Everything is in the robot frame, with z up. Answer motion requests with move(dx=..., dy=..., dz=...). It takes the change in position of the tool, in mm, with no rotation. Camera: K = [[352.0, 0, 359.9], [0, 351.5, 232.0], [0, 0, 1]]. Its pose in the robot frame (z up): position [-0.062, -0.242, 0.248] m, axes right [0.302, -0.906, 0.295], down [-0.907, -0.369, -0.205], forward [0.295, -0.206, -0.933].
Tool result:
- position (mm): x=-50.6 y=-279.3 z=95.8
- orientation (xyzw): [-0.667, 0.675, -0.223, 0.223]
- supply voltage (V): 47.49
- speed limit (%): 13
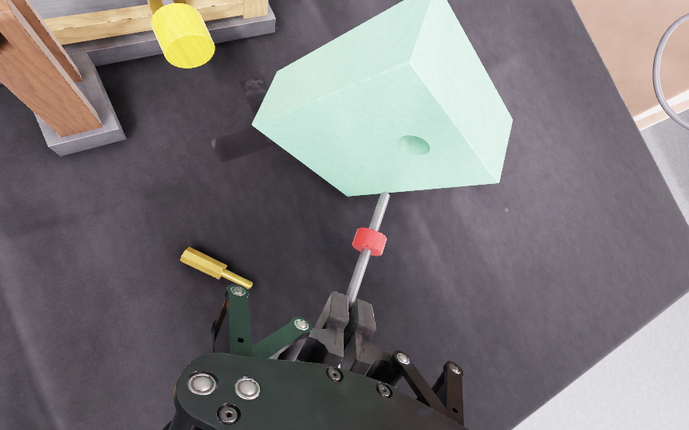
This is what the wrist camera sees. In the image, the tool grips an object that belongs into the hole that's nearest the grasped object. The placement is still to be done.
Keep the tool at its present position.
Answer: move(dx=0.0, dy=0.0, dz=0.0)
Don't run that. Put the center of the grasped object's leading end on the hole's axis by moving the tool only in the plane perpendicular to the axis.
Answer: move(dx=0.0, dy=-7.0, dz=-3.2)
